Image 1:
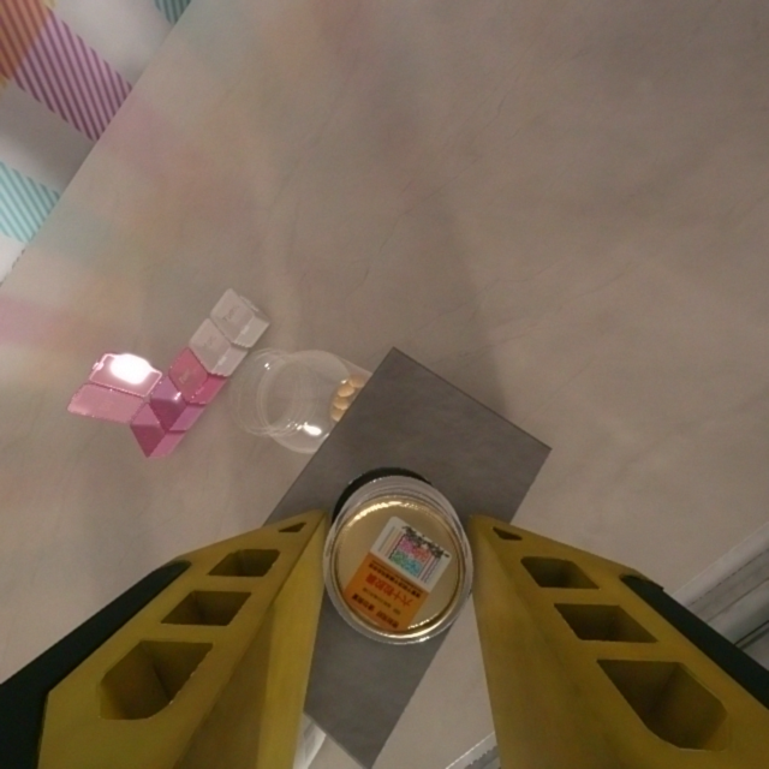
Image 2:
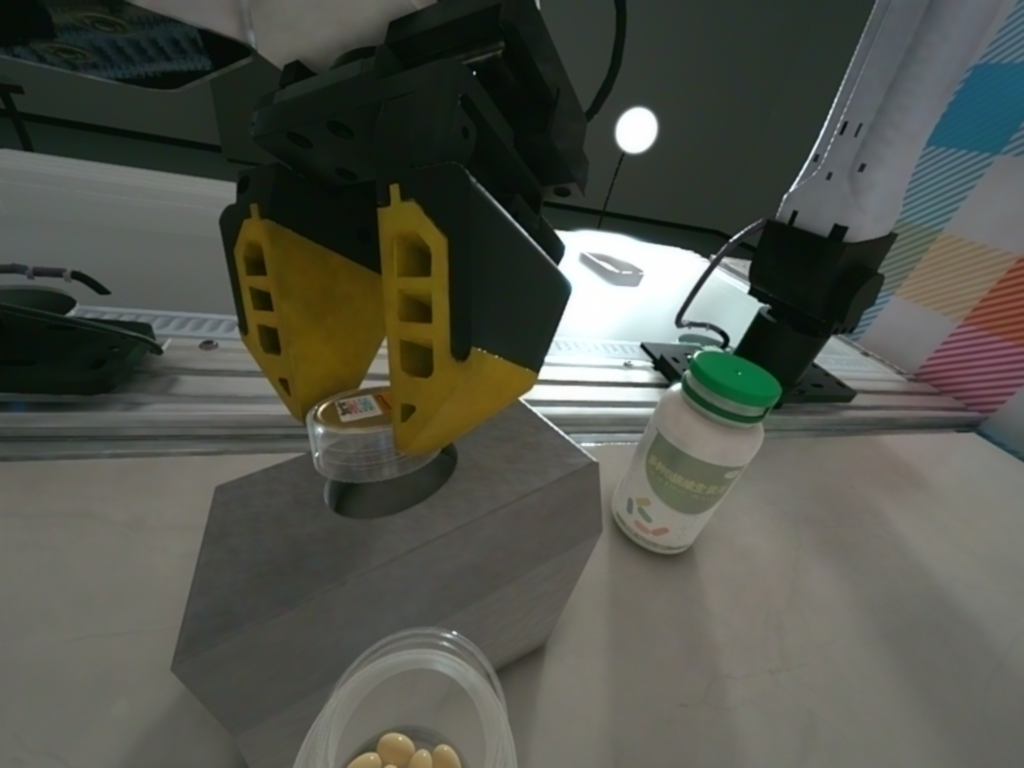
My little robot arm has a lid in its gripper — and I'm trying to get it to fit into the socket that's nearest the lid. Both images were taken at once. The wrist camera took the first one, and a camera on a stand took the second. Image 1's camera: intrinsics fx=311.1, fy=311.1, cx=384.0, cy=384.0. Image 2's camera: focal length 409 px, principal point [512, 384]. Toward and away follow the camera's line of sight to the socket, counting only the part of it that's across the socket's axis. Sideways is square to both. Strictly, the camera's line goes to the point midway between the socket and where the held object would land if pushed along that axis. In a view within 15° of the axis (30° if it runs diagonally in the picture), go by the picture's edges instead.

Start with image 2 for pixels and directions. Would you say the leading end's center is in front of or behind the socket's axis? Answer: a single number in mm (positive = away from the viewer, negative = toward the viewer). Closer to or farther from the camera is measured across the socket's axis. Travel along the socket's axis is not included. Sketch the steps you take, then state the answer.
Leading end at [381, 448], socket at [392, 468]
Gap along the axis ≈ 7.4 mm
Pushed straight in, it lands at [387, 466]
Its miss has a component of 3.6 px away from the viewer
Scale that way ≈ 1.73 px/mm
Offset = 3.6 / 1.73 = 2.1 mm
Answer: 2.1

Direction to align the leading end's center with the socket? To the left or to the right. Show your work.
Leading end at [381, 448], socket at [392, 468]
Gap along the axis ≈ 7.4 mm
Pushed straight in, it lands at [387, 466]
Its miss has a component of 3.9 px to the left
Scale that way ≈ 3.26 px/mm
Offset = 3.9 / 3.26 = 1.2 mm
Answer: Right

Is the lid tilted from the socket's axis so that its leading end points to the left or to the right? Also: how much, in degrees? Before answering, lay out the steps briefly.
Leading end at [381, 448]
10 mm back along its center line: [377, 420]
If it were straight, that would be at [371, 422]
The difference has a component of 5.8 px to the right
At about 3.43 px/mm, that's 5.8 / 3.43 = 1.7 mm
Its back end leans asin(1.7 / 10) = 10° that way, so its leading end points to the left
Answer: 10° left

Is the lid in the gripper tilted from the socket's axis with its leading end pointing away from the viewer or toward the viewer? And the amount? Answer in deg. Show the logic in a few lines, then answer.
If it were straight, the lid would be seen about 59° from end-on
It's seen about 63° from end-on
Its back end leans 63 - 59 = 4° away from the viewer, so its leading end points toward the viewer
Answer: 4° toward
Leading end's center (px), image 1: [397, 541]
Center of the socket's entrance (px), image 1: [390, 534]
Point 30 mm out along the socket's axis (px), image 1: [389, 563]
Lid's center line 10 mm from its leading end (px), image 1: [397, 557]
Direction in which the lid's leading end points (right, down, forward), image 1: [0.07, 0.06, 1.00]
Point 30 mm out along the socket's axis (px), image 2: [364, 387]
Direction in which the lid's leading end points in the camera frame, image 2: [0.02, 0.94, 0.33]
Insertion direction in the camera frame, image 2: [0.14, 0.88, 0.46]
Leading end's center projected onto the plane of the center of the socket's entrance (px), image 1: [397, 535]

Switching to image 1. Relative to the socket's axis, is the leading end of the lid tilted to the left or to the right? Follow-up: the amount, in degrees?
2° right

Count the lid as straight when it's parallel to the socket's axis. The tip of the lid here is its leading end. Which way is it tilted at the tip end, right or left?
right

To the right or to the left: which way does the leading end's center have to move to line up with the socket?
Left

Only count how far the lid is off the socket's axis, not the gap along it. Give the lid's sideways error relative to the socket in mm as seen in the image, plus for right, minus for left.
+2.4 mm
